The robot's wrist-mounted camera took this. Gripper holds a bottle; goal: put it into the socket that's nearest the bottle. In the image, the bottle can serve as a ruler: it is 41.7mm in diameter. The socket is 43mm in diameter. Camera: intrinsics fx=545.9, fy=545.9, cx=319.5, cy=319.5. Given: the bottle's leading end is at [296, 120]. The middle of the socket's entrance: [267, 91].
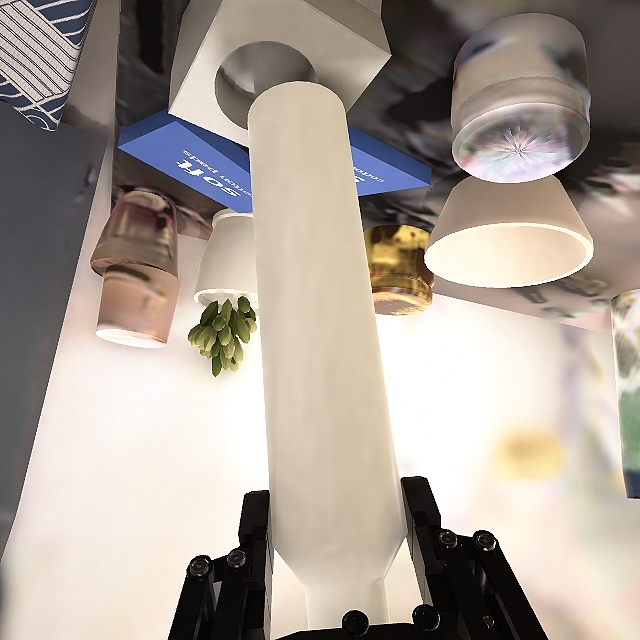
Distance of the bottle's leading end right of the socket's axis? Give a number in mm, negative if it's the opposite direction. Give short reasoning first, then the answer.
Leading end at [296, 120], socket at [267, 91]
Gap along the axis ≈ 5.2 mm
Pushed straight in, it lands at [295, 112]
Its miss has a component of 26.5 px right
Scale that way ≈ 2.35 px/mm
Offset = 26.5 / 2.35 = 11.3 mm
Answer: +11.3

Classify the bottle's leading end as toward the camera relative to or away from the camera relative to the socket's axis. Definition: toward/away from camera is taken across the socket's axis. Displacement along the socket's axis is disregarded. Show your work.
Leading end at [296, 120], socket at [267, 91]
Gap along the axis ≈ 5.2 mm
Pushed straight in, it lands at [295, 112]
Its miss has a component of 23.6 px away from the camera
Scale that way ≈ 2.05 px/mm
Offset = 23.6 / 2.05 = 11.5 mm
Answer: away

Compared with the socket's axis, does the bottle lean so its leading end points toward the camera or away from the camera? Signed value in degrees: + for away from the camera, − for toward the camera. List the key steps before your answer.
If it were straight, the bottle would be seen about 38° from end-on
It's seen about 47° from end-on
Its rear end leans 47 - 38 = 9° away from the camera, so its leading end points toward the camera
Answer: -9
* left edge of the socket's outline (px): [215, 95]
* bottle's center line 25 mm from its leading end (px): [301, 167]
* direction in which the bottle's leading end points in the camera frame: [-0.10, -0.92, 0.39]
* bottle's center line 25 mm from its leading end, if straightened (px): [301, 160]
